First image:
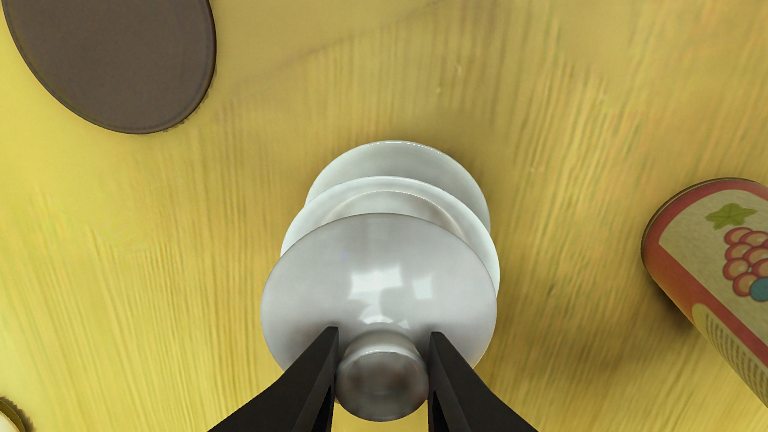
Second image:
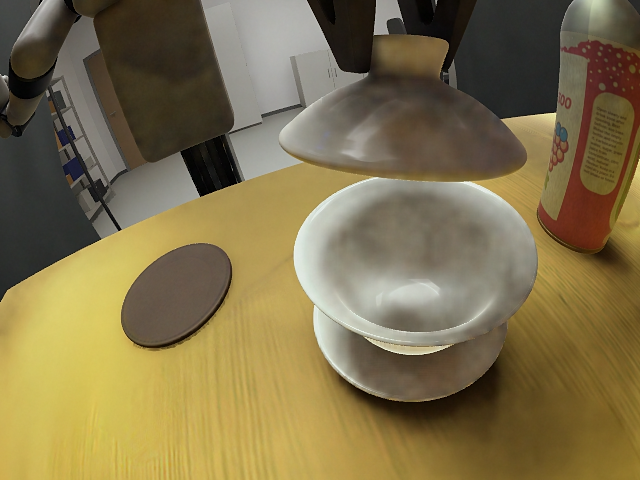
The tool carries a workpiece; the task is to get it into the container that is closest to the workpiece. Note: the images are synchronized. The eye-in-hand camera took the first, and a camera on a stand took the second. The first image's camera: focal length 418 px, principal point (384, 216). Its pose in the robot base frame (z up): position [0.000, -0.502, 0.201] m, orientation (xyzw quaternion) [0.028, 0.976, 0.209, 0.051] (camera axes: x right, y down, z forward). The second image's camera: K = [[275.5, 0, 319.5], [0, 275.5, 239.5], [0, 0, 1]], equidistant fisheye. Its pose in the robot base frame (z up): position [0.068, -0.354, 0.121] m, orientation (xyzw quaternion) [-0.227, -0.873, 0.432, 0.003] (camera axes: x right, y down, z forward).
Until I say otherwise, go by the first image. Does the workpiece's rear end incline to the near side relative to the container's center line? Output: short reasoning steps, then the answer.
If it were straight, the workpiece would be seen about 39° from end-on
It's seen about 37° from end-on
Its rear end leans 39 - 37 = 2° to the near side, so its leading end points to the far side
=> yes
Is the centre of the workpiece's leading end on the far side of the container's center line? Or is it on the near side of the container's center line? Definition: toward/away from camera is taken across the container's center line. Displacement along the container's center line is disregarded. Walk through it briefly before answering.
The first image: leading end at (379, 318), container at (386, 280)
The second image: leading end at (403, 132), container at (416, 230)
Let g be the gap along the axis, d the offset away from the first image's camera, and s the offset to the right in the first image
s ≈ -0.5 mm
In the first image it looks 12.2 mm out along the axis: 0.55 g + 0.83 d = 12.2
In the second image it looks 29.7 mm out along the axis: 0.78 g - 0.55 d + 0.31 s = 29.7
Solving: g = 33.2 mm, d = -7.3 mm
=> near side
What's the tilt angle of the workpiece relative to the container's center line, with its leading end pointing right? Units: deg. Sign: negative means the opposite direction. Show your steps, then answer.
Leading end at (379, 318)
20 mm back along its center line: (381, 363)
If it were straight, that would be at (372, 364)
The difference has a component of 8.7 px right
At about 3.63 px/mm, that's 8.7 / 3.63 = 2.4 mm
Its rear end leans asin(2.4 / 20) = 7° that way, so its leading end points left
=> -7
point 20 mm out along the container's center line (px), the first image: (382, 311)
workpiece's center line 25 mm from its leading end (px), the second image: (403, 50)
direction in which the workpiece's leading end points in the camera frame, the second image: [0.08, 0.80, 0.59]
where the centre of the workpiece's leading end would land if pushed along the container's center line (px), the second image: (406, 219)
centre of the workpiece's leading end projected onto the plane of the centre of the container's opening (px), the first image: (387, 264)
